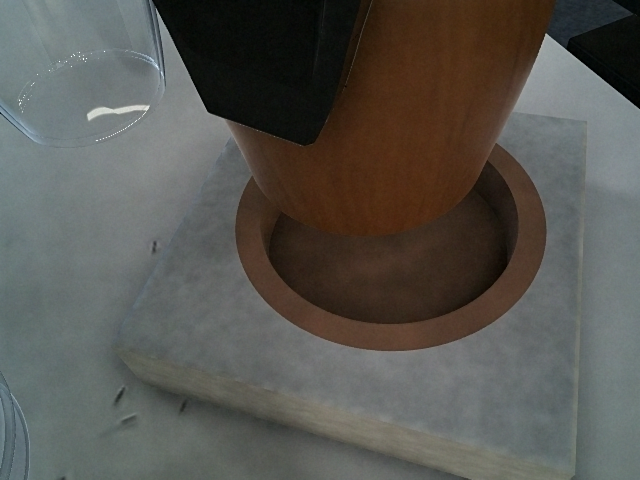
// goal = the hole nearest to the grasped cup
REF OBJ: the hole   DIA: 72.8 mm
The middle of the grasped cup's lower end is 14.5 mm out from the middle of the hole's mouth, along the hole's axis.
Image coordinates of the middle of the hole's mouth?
[386, 210]
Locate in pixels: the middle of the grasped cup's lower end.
[364, 143]
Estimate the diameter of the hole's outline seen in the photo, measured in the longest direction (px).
258 px
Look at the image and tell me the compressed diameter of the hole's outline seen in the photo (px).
198 px
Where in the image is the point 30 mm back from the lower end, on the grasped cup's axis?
[364, 51]
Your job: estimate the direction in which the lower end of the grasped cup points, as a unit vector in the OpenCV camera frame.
[0.07, 0.58, 0.81]
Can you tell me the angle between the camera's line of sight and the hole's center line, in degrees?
39.9 deg
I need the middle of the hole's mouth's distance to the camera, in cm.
15.7 cm
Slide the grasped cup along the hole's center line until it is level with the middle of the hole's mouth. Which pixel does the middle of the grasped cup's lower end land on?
[365, 179]
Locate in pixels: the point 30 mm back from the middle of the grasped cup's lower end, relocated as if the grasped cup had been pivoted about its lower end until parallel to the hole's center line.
[362, 49]
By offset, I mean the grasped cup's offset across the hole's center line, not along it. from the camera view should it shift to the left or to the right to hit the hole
to the right
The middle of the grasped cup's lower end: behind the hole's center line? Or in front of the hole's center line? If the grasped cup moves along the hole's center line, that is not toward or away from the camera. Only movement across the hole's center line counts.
Behind
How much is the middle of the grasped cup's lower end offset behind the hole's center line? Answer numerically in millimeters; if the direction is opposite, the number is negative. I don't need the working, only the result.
+12.3
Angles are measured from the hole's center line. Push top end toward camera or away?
away
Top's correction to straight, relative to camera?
1.6° away from the camera.
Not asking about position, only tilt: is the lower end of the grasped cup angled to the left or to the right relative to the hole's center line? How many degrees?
Left, 0.9 deg
